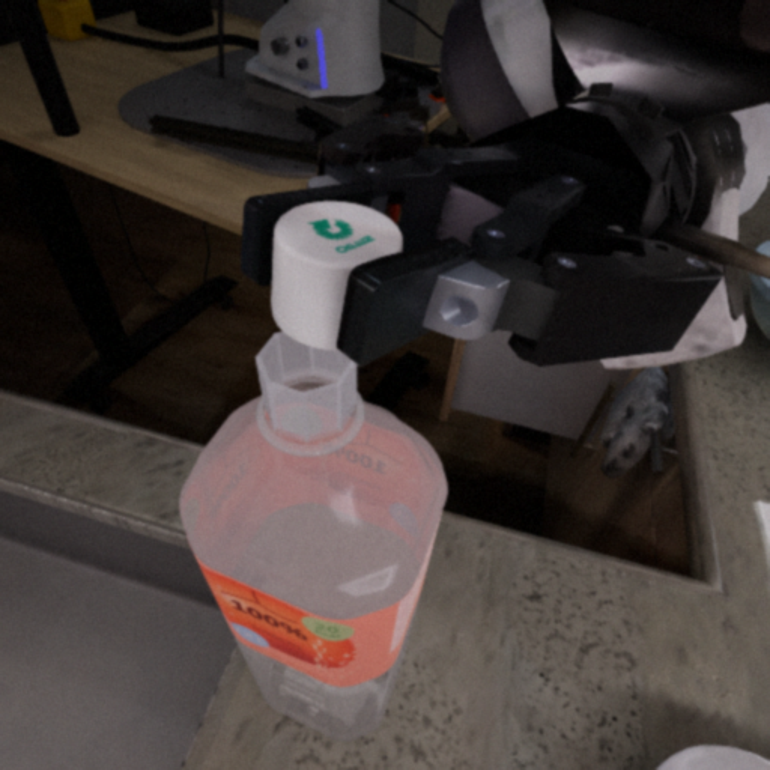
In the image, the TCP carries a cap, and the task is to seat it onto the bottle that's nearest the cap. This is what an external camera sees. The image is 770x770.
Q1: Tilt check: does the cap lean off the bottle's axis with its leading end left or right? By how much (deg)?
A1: 3 degrees left

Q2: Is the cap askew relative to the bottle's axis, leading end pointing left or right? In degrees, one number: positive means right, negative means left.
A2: -3

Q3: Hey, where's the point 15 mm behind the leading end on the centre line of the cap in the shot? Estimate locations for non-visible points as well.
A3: [337, 260]

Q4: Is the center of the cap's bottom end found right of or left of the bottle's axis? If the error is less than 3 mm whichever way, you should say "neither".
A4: Right

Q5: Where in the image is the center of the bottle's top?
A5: [306, 357]

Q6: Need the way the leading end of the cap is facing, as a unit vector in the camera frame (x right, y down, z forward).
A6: [-0.11, 0.70, 0.71]

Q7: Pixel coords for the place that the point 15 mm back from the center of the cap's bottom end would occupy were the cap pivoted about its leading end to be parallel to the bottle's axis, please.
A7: [334, 261]

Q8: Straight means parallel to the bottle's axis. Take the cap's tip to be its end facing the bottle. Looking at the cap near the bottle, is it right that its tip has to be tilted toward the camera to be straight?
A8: No

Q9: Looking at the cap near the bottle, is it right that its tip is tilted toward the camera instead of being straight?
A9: Yes

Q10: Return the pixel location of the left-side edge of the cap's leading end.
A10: [271, 308]

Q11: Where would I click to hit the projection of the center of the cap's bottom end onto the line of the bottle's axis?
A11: [303, 322]

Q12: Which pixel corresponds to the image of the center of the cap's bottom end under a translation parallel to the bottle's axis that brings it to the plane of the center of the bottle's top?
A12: [336, 344]

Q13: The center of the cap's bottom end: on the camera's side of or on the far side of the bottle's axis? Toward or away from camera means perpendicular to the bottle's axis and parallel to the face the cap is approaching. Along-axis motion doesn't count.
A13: Far side

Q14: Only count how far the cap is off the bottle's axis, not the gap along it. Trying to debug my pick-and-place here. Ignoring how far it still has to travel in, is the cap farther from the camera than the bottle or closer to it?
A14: Farther

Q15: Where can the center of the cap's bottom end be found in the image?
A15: [335, 309]
